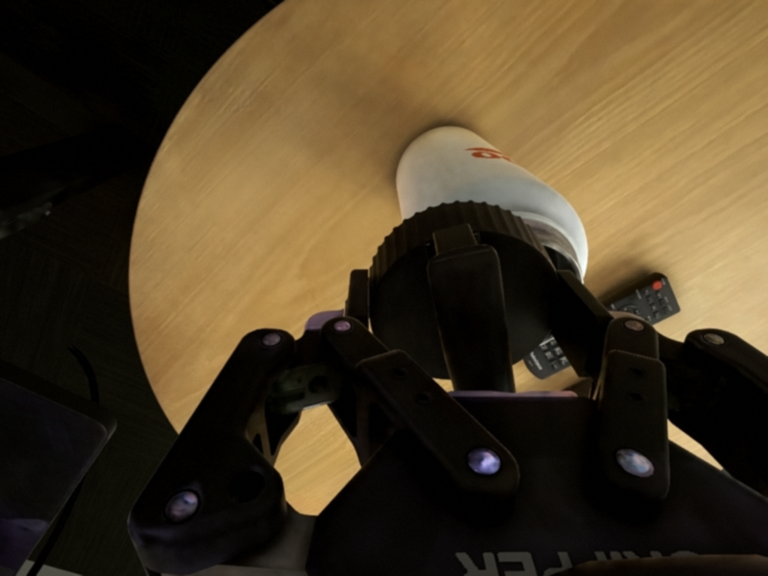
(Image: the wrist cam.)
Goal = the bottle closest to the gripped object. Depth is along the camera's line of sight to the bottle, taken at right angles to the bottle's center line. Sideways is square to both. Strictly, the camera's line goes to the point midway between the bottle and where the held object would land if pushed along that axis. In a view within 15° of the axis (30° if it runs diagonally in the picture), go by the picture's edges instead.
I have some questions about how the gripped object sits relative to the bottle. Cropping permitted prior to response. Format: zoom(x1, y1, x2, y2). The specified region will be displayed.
zoom(200, 50, 640, 490)
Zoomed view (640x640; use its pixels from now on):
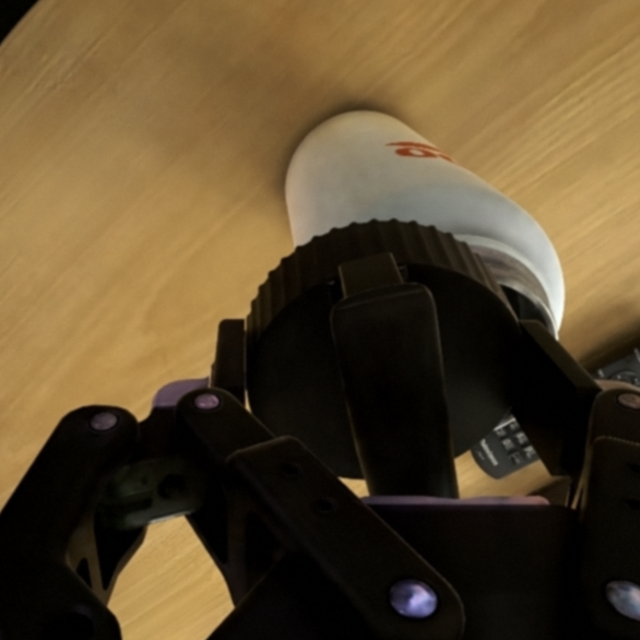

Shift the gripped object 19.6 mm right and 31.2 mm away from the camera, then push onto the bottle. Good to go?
Not yet. Tilt the gripped object's rear end 5° right and 8° toward the camera, pivoting on its leading end. Then make that move, and guide it straight on.
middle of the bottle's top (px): [464, 362]
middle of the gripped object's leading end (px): [372, 335]
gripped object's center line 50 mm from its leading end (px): [408, 476]
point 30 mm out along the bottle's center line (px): [497, 416]
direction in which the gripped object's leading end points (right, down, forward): [-0.02, -0.59, 0.80]
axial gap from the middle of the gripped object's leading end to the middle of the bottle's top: 16.7 mm
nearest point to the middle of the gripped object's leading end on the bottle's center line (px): [481, 390]
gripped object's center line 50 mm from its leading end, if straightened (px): [413, 445]
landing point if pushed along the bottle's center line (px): [362, 310]
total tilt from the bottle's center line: 9°
